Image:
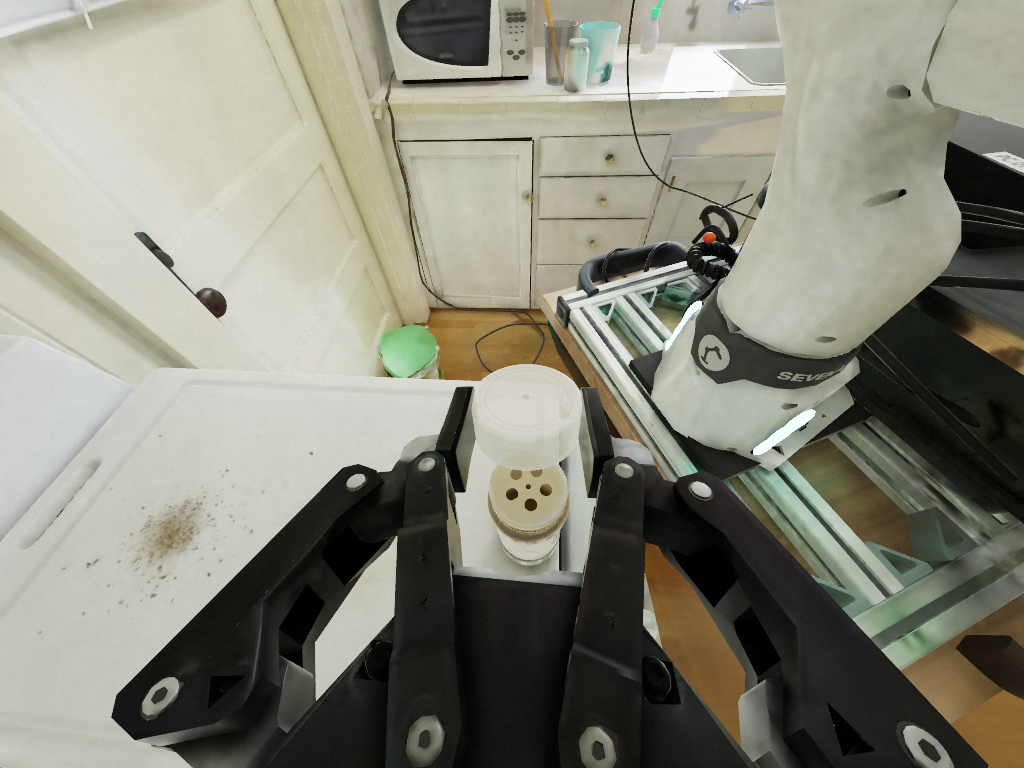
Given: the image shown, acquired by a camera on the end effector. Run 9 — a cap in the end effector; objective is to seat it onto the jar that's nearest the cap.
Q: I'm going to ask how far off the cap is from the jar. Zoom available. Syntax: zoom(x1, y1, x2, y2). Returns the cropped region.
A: zoom(450, 330, 660, 540)
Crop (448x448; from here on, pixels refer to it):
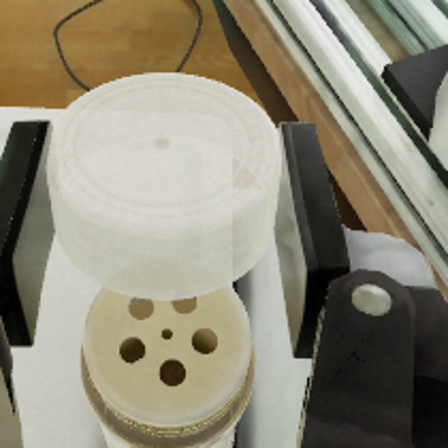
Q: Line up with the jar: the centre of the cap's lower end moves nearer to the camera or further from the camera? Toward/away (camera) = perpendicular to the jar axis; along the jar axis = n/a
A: Nearer
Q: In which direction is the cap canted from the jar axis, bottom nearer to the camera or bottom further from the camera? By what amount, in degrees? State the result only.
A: Nearer, 14 degrees
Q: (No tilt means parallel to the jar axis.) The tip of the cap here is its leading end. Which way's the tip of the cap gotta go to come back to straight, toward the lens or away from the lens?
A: Away
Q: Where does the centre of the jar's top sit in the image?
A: (166, 333)
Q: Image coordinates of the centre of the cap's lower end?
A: (163, 208)
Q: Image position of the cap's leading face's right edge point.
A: (273, 207)
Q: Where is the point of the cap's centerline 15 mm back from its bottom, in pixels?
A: (162, 153)
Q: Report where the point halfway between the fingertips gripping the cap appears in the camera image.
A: (163, 151)
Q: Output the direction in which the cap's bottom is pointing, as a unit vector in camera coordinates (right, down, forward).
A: [0.04, 0.76, 0.64]
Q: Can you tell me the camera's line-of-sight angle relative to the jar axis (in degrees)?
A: 19 degrees
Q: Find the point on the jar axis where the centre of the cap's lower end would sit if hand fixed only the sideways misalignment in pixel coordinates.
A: (166, 264)
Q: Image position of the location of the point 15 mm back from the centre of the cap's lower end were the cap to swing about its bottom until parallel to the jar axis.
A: (162, 168)
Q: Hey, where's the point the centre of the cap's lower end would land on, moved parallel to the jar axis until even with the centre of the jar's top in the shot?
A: (164, 284)
